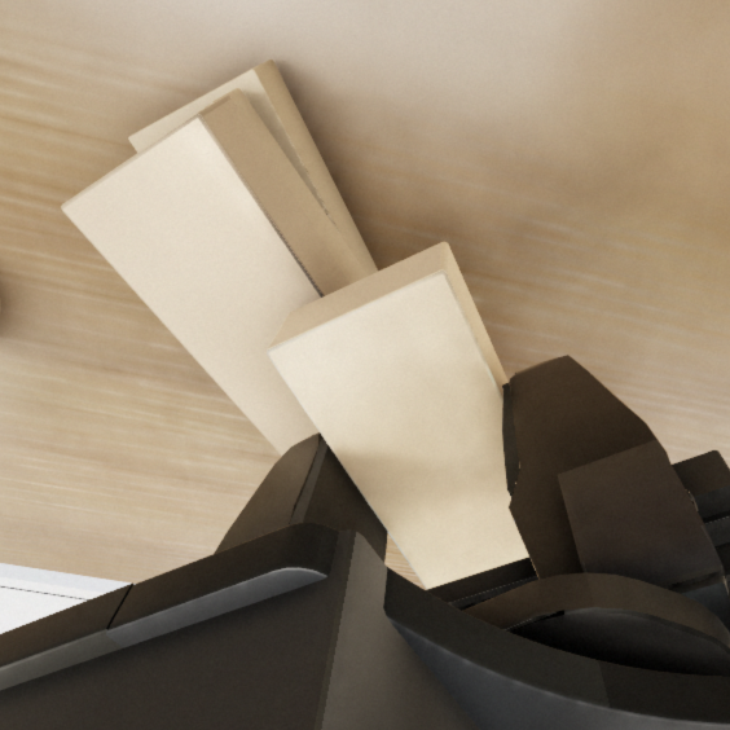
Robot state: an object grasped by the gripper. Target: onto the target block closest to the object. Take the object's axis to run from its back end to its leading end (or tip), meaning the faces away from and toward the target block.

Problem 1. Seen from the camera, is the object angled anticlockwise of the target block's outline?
No
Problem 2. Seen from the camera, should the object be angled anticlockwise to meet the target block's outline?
Yes
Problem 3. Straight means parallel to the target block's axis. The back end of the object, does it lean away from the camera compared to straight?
No
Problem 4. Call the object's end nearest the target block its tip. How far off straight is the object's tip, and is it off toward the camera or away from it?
5°, away from the camera
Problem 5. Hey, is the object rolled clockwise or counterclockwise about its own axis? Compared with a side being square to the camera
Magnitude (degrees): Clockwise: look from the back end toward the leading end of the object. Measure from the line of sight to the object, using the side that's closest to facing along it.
counterclockwise, 26°
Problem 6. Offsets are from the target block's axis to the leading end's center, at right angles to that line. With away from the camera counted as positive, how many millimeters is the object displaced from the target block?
5.8 mm
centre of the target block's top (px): (249, 321)
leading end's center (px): (438, 419)
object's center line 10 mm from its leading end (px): (437, 450)
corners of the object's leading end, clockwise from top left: (286, 313), (446, 239), (563, 506), (433, 545)
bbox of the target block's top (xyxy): [58, 111, 401, 458]
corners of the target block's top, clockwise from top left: (58, 207), (201, 111), (401, 411), (281, 458)
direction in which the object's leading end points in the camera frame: [0.04, -0.57, 0.82]
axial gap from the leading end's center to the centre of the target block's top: 6.0 mm
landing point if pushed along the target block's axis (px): (439, 400)
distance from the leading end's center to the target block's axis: 38.4 mm
